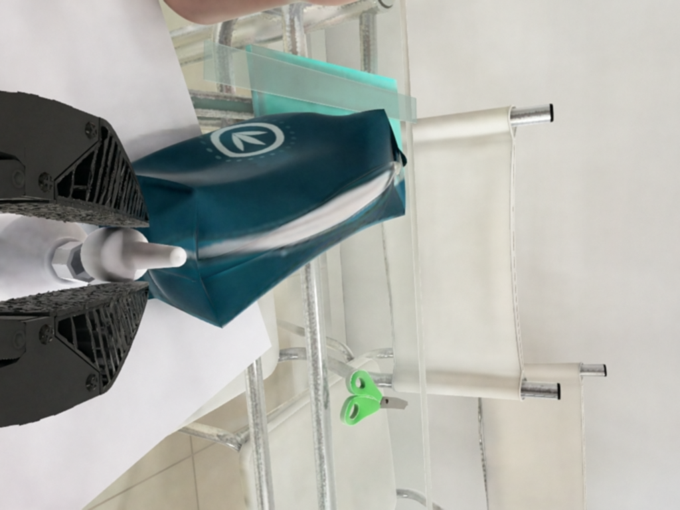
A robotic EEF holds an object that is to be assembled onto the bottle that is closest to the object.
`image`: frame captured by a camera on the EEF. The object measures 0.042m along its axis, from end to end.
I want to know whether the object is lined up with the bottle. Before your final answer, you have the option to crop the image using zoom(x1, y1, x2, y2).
zoom(50, 150, 250, 350)
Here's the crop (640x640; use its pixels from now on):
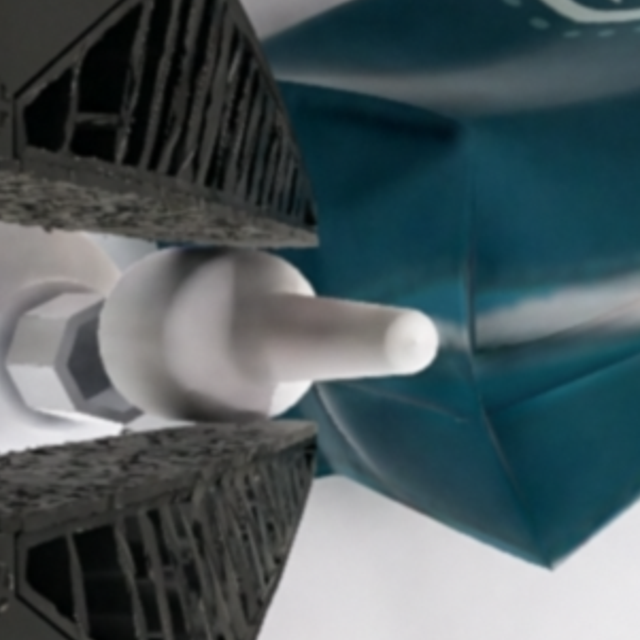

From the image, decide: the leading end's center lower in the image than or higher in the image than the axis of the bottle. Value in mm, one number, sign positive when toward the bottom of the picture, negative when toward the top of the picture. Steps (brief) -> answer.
Leading end at (179, 334), bottle at (119, 359)
Gap along the axis ≈ 7.6 mm
Pushed straight on, it lands at (144, 332)
Its miss has a component of 28.7 px toward the top of the picture
Scale that way ≈ 8.82 px/mm
Offset = 28.7 / 8.82 = 3.3 mm
=> -3.3

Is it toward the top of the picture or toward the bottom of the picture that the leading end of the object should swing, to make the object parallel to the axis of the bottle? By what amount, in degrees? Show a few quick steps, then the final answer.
Leading end at (179, 334)
30 mm back along its center line: (340, 339)
If it were straight, that would be at (337, 340)
The difference has a component of 1.9 px toward the top of the picture
At about 9.92 px/mm, that's 1.9 / 9.92 = 0.2 mm
Its rear end leans asin(0.2 / 30) = 0° that way
=> 0 degrees

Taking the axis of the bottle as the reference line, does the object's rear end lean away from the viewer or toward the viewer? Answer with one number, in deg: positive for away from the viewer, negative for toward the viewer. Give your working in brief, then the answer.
If it were straight, the object would be seen about 29° from end-on
It's seen about 30° from end-on
Its rear end leans 30 - 29 = 1° away from the viewer, so its leading end points toward the viewer
=> 1

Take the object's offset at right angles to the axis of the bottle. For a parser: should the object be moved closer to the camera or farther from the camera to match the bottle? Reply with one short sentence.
It should be moved closer to the camera.

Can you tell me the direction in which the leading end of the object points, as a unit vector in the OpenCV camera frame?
[-0.80, -0.02, 0.60]

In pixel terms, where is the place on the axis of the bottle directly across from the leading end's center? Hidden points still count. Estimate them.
(154, 362)

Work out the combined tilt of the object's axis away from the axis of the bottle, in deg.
1
